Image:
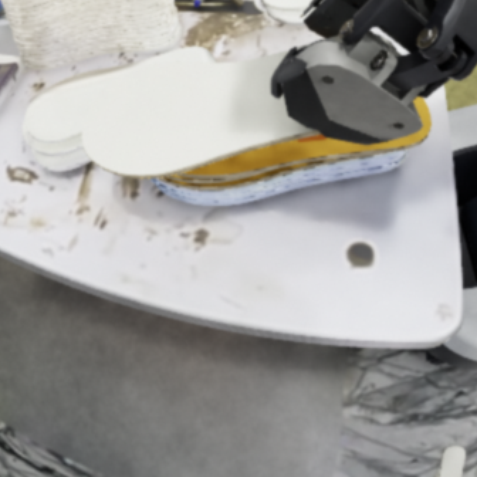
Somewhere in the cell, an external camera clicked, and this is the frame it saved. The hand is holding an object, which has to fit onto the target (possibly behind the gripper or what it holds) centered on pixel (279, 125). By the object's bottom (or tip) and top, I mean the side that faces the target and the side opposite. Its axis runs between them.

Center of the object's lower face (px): (226, 110)
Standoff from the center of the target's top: 0.0323 m
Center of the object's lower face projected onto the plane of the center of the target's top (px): (234, 145)
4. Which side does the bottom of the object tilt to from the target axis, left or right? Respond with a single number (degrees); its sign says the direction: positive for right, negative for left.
+14
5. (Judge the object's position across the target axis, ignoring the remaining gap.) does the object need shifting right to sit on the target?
yes
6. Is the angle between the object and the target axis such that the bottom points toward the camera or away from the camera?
Away
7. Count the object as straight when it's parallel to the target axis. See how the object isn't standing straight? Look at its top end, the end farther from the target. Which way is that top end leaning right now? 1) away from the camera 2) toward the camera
2
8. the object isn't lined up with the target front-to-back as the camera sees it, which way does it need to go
back, away from the camera
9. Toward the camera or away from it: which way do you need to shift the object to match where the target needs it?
Away
